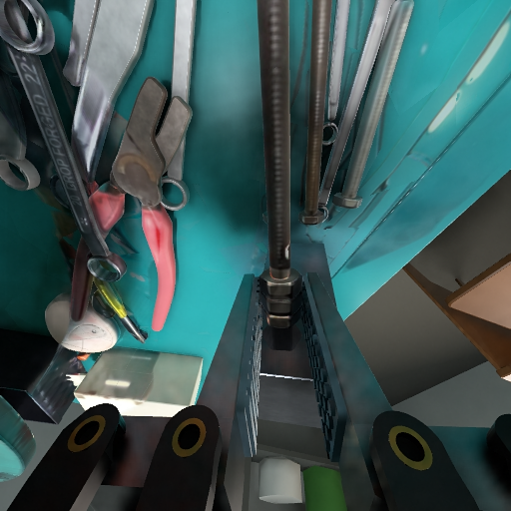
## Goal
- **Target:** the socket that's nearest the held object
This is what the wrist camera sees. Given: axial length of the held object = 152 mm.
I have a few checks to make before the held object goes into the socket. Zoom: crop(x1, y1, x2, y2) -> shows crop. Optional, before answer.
crop(140, 190, 370, 420)
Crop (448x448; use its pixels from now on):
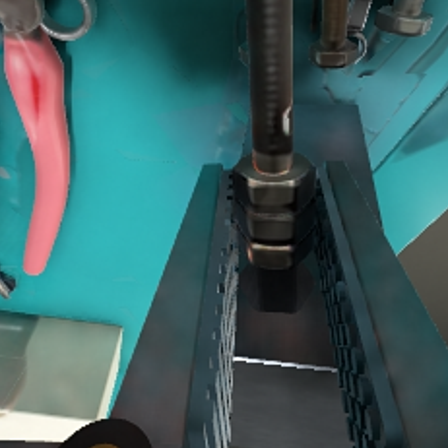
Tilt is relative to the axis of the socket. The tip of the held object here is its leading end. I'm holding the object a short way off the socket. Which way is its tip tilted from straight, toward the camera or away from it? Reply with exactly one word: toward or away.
toward
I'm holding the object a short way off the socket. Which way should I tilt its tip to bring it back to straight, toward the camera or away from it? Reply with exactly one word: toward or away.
away
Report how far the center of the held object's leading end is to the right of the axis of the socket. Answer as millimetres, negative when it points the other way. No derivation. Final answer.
0.1
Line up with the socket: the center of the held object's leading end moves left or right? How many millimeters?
Left, 0.1 mm
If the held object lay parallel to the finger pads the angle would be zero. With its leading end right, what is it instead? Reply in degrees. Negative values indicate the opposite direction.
0
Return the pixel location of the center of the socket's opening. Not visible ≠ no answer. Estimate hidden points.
(276, 280)
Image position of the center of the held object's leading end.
(275, 246)
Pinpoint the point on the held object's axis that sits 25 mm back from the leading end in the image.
(273, 156)
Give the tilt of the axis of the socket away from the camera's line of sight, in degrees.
35°
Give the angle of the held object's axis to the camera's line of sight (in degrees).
50°
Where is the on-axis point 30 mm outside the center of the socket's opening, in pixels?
(274, 198)
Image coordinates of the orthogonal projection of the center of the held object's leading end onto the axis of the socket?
(275, 246)
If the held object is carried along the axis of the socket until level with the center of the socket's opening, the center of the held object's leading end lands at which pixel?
(276, 280)
